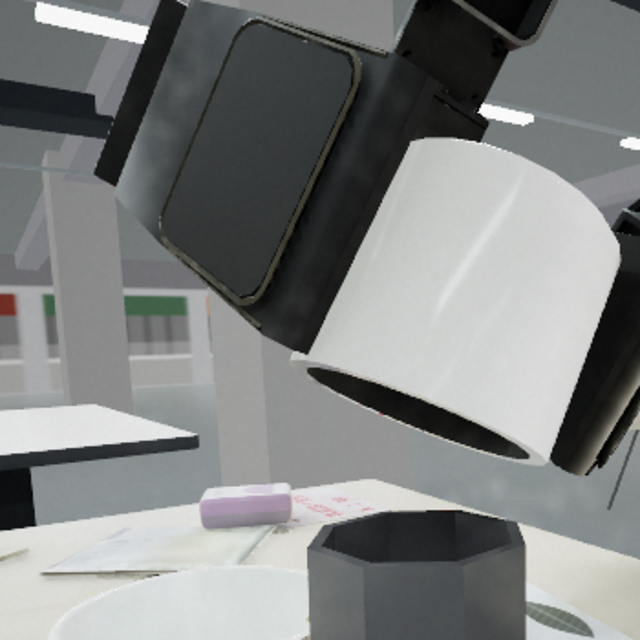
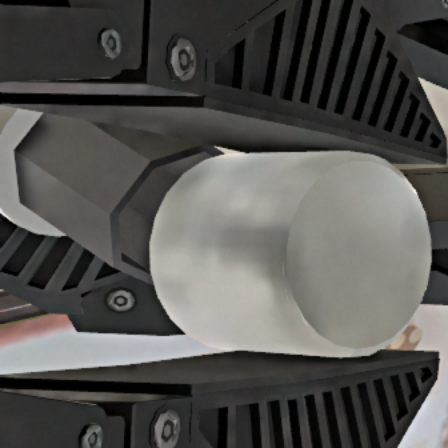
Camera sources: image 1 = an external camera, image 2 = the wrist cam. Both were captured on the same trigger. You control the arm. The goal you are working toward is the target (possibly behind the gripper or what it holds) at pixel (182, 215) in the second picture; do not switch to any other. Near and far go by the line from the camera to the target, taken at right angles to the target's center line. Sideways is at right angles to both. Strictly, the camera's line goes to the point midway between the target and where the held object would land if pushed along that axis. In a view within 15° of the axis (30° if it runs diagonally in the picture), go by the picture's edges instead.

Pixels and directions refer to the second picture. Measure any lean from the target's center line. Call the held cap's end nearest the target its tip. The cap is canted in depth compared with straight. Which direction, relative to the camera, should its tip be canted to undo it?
Toward the camera
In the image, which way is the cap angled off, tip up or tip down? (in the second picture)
Tip down
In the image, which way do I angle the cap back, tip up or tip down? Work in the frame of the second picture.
Tip up
